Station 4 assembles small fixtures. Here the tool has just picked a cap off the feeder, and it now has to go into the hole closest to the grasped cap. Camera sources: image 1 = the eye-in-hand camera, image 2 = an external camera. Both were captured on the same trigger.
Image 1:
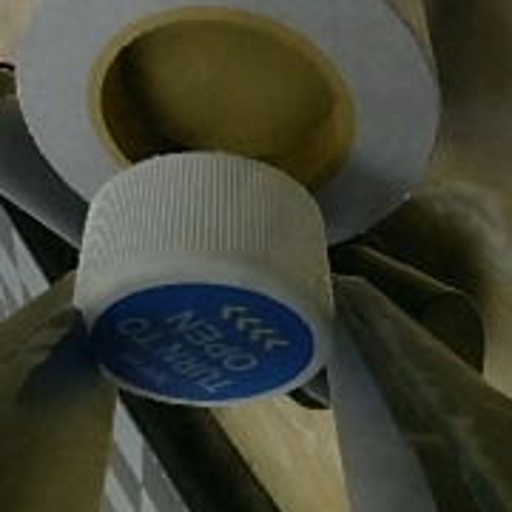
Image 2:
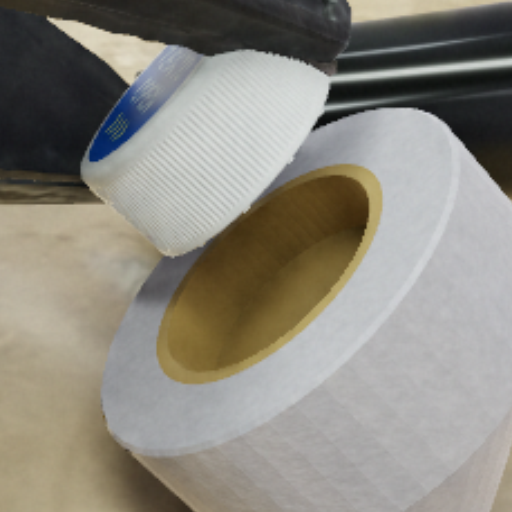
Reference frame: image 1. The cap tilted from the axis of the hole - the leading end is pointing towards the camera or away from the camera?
Towards
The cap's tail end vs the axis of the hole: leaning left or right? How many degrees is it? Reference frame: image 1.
8 degrees right
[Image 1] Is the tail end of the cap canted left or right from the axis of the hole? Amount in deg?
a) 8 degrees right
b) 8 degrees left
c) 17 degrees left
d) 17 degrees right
a
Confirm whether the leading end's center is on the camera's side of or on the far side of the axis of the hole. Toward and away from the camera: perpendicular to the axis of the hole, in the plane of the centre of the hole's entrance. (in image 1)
Far side
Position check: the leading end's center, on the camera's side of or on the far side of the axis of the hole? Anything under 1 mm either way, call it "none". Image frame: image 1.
Far side
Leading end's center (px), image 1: (204, 230)
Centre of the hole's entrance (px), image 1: (216, 119)
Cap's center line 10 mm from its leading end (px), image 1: (202, 302)
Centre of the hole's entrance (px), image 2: (264, 270)
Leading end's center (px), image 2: (244, 164)
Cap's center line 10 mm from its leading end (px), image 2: (186, 112)
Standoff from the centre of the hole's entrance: 8.2 mm
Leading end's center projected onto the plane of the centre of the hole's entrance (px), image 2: (284, 207)
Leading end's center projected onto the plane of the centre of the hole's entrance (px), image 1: (213, 182)
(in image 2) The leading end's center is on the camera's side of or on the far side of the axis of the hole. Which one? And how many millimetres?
9.2 mm to the far side
